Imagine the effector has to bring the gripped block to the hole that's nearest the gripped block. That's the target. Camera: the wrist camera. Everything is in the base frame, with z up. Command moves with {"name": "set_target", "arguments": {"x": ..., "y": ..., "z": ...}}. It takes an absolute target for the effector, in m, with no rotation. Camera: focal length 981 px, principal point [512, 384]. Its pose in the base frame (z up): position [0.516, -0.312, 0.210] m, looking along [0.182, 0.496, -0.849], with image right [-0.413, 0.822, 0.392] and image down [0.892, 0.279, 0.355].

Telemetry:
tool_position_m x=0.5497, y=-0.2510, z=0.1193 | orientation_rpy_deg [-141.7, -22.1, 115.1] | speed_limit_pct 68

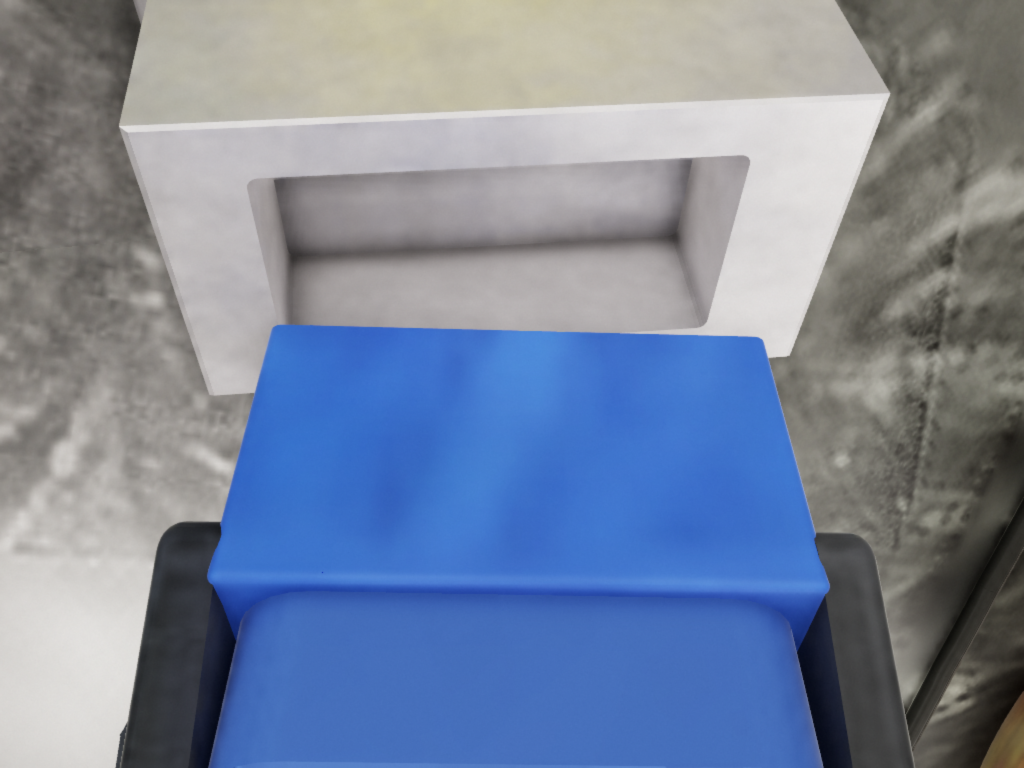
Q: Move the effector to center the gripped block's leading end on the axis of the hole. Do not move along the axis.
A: {"name": "set_target", "arguments": {"x": 0.5418, "y": -0.2569, "z": 0.1242}}
